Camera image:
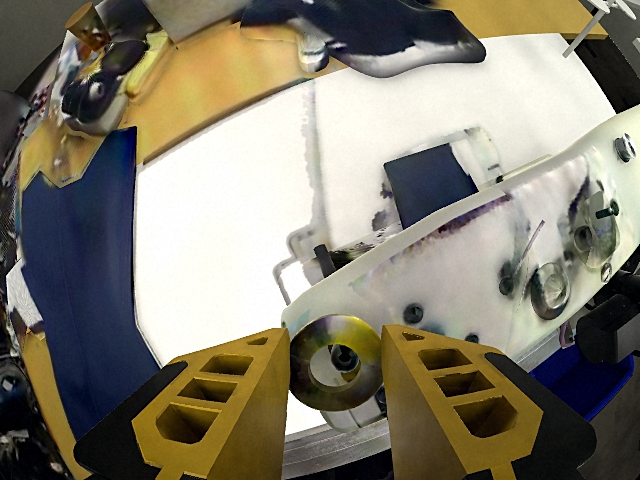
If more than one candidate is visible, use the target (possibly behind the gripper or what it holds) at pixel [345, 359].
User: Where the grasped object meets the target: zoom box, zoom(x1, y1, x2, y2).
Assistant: zoom(260, 270, 420, 430)
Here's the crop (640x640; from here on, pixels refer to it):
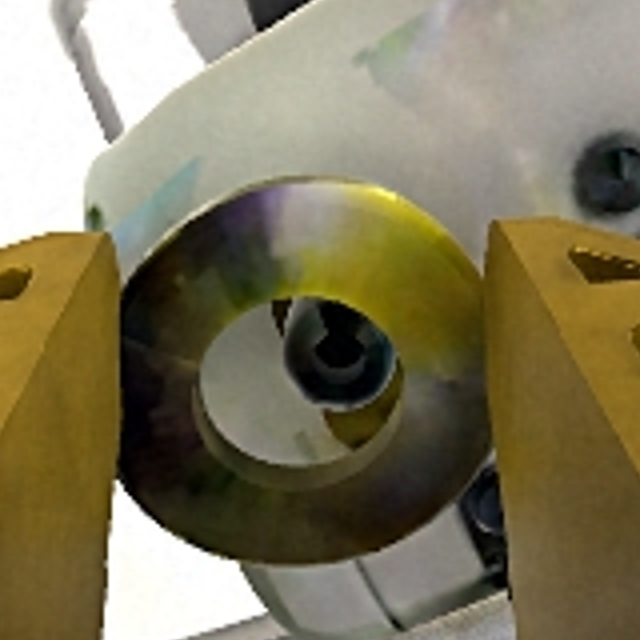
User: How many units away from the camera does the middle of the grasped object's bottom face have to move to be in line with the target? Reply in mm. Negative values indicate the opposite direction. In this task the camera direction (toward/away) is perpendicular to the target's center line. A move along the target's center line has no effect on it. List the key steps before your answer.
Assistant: Leading end at (296,373), target at (340,358)
Gap along the axis ≈ 11.4 mm
Pushed straight on, it lands at (298,341)
Its miss has a component of 17.7 px toward the camera
Scale that way ≈ 9.63 px/mm
Offset = 17.7 / 9.63 = 1.8 mm
Answer: +1.8
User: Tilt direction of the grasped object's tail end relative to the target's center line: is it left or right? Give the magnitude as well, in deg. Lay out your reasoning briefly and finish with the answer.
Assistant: Leading end at (296,373)
10 mm back along its center line: (295,416)
If it were straight, that would be at (294,407)
The difference has a component of 1.1 px right
At about 12.56 px/mm, that's 1.1 / 12.56 = 0.1 mm
Its tail end leans asin(0.1 / 10) = 1° that way, so its leading end points left
Answer: right, 1 degree
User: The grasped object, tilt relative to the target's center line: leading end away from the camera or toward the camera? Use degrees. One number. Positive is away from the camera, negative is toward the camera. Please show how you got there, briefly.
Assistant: Leading end at (296,373)
10 mm back along its center line: (295,416)
If it were straight, that would be at (294,407)
The difference has a component of 9.7 px away from the camera
At about 11.52 px/mm, that's 9.7 / 11.52 = 0.8 mm
Its tail end leans asin(0.8 / 10) = 5° that way, so its leading end points toward the camera
Answer: -5
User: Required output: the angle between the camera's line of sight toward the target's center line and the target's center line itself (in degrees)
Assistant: 16 degrees
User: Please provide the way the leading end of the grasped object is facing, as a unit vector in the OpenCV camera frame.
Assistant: [0.05, 0.06, 1.00]
